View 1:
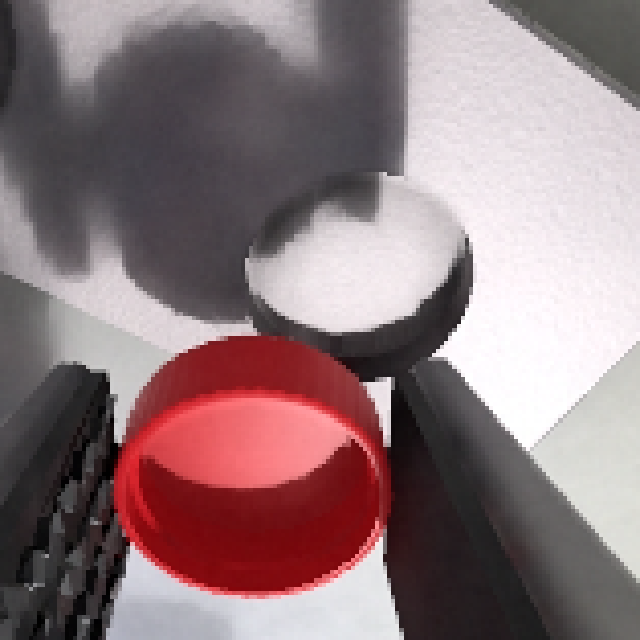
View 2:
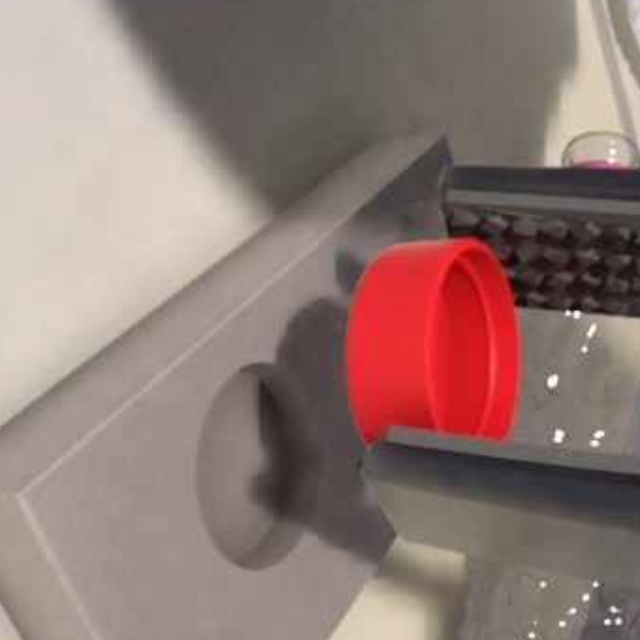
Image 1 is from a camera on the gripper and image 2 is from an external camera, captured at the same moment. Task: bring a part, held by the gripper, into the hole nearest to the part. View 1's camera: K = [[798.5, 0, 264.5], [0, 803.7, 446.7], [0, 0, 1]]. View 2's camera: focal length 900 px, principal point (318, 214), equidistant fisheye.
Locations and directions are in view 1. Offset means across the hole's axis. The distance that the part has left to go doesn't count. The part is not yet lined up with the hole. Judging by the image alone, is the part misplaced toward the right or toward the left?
Toward the left
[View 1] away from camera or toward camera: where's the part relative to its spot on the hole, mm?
away from camera, 8 mm
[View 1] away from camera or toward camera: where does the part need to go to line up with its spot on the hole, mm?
toward camera, 8 mm
